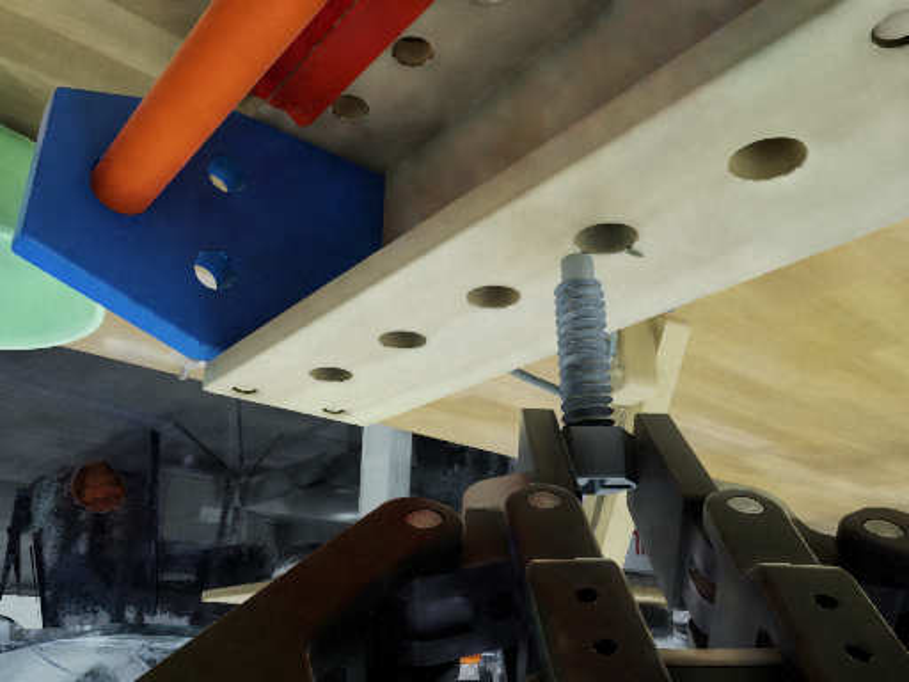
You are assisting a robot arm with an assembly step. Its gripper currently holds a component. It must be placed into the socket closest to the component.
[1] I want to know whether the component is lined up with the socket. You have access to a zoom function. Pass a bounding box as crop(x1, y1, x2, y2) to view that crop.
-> crop(460, 150, 720, 410)
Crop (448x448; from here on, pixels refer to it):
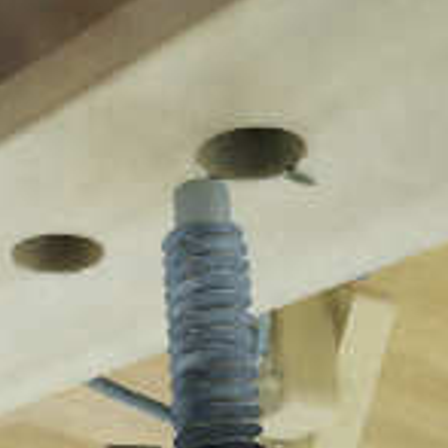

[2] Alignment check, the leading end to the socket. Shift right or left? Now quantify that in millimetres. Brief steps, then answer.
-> Leading end at (200, 189), socket at (251, 155)
Gap along the axis ≈ 6.1 mm
Pushed straight in, it lands at (198, 148)
Its miss has a component of 52.1 px left
Scale that way ≈ 7.65 px/mm
Offset = 52.1 / 7.65 = 6.8 mm
=> right, 6.8 mm

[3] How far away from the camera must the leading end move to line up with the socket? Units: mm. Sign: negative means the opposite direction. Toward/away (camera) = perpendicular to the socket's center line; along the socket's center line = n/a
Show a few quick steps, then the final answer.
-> Leading end at (200, 189), socket at (251, 155)
Gap along the axis ≈ 6.1 mm
Pushed straight in, it lands at (198, 148)
Its miss has a component of 10.9 px towards the camera
Scale that way ≈ 3.71 px/mm
Offset = 10.9 / 3.71 = 2.9 mm
=> 2.9
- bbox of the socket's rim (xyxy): [196, 127, 306, 180]
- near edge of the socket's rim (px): (250, 127)
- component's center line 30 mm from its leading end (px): (216, 407)
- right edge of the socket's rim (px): (306, 150)
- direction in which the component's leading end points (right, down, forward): [-0.01, -0.93, 0.37]
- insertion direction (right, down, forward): [0.01, -0.92, 0.38]
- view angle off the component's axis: 63°
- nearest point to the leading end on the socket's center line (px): (254, 195)
